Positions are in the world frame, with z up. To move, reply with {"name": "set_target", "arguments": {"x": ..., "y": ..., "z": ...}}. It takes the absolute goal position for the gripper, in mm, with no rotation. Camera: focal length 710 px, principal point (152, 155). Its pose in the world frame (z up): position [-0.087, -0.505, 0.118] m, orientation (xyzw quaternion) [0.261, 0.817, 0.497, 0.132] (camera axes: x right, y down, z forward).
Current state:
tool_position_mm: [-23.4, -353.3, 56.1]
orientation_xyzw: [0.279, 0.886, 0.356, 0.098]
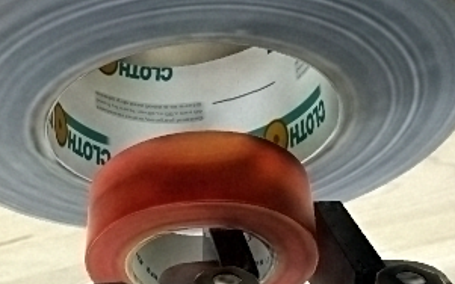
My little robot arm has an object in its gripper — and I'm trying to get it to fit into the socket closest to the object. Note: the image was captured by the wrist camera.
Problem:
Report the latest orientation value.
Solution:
[0.279, 0.886, 0.356, 0.098]
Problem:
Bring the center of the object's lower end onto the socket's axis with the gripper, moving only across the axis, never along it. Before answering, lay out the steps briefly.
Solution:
Now at [-23.4, -353.3, 56.1]
Move by [-0.2, -0.9, 0.0]
x: -23.4 - 0.2 = -23.6
y: -353.3 - 0.9 = -354.2
z: 56.1 + 0.0 = 56.1
Answer: {"name": "set_target", "arguments": {"x": -23.6, "y": -354.2, "z": 56.1}}
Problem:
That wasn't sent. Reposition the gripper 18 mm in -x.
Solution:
{"name": "set_target", "arguments": {"x": -41.4, "y": -353.3, "z": 56.1}}
